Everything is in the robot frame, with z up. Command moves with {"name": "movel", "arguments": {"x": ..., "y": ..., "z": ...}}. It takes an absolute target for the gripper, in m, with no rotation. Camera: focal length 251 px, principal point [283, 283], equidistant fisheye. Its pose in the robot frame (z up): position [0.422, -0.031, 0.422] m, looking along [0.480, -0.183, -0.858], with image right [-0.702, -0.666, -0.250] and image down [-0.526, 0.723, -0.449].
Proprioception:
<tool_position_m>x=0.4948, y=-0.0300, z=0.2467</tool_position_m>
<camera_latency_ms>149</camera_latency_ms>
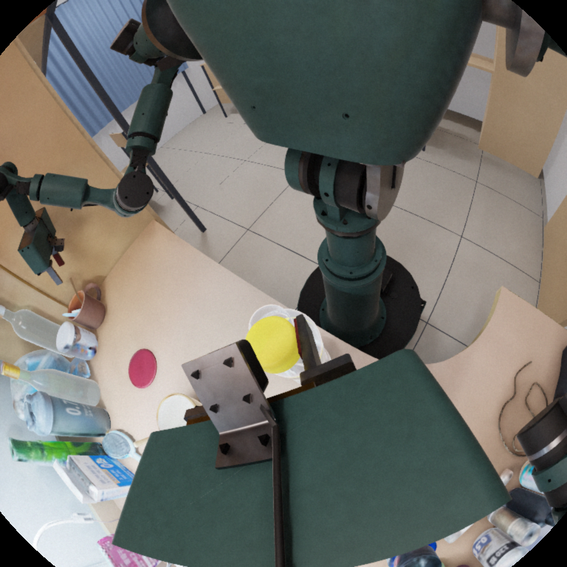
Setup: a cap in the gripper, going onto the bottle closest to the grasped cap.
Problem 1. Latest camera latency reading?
149 ms
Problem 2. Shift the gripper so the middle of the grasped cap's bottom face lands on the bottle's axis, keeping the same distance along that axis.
{"name": "movel", "arguments": {"x": 0.5180, "y": -0.0393, "z": 0.2467}}
